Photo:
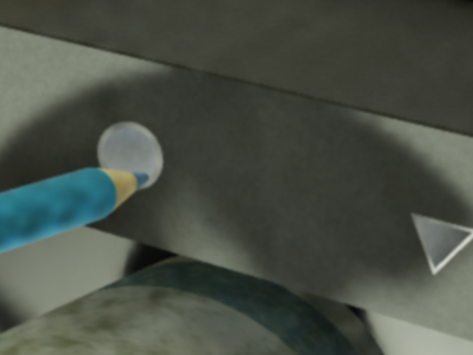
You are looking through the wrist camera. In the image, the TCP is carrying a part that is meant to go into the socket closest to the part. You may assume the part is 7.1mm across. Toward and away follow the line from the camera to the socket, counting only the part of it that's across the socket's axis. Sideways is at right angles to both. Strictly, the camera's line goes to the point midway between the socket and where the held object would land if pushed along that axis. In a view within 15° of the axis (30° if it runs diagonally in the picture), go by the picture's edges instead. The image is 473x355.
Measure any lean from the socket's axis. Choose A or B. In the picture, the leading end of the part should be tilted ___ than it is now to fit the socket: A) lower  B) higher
B

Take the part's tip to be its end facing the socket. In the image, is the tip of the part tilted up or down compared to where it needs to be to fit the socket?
down

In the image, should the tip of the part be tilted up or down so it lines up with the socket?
up

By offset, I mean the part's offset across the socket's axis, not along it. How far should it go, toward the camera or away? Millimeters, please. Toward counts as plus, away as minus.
-2 mm

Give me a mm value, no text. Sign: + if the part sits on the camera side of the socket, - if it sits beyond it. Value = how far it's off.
2

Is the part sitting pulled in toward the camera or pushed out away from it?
Pulled in toward the camera, 2 mm.

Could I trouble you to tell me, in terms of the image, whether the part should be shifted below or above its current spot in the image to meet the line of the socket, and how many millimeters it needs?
Above, 4 mm

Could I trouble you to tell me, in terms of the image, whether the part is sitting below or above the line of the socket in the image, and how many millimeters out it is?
Below, 4 mm
